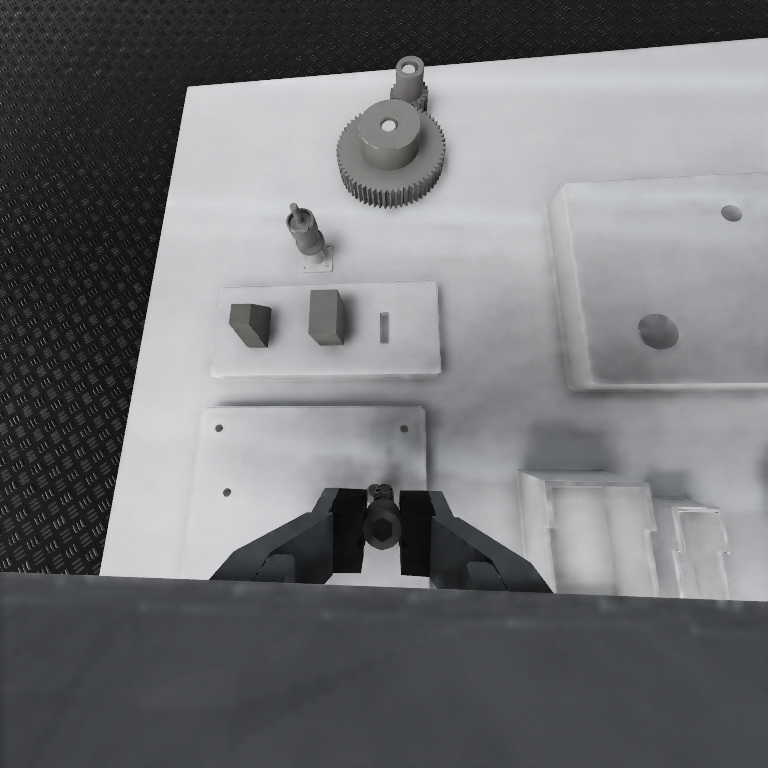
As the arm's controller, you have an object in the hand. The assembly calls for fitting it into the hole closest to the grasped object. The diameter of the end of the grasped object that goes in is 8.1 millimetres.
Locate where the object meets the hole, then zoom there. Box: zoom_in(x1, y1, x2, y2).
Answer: zoom_in(350, 440, 450, 540)
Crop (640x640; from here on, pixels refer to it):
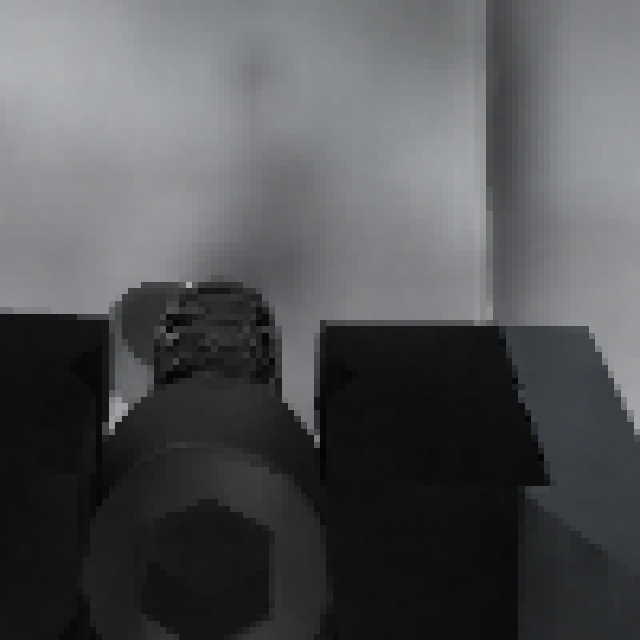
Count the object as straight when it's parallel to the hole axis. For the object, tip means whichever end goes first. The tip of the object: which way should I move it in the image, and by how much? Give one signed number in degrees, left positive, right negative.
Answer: -3.8°
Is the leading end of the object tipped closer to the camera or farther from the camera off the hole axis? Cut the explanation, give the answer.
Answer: closer
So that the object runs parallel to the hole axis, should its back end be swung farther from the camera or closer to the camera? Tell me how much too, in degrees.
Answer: 6.1° closer
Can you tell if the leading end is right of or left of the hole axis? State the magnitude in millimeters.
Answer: 3.4 mm right
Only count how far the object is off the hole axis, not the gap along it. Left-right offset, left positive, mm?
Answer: -3.4 mm
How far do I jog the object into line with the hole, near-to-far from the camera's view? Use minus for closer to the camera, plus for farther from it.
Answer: +2.6 mm
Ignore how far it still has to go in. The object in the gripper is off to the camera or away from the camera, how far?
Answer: To the camera, 2.6 mm.
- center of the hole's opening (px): (165, 348)
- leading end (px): (218, 336)
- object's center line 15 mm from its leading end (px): (213, 443)
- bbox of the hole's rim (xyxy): [102, 281, 227, 416]
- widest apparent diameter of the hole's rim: 135 px
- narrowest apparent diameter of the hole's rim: 125 px
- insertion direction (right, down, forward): [0.06, 0.17, 0.98]
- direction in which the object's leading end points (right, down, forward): [0.02, 0.05, 1.00]
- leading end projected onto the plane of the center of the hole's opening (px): (220, 324)
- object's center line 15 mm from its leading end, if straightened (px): (204, 410)
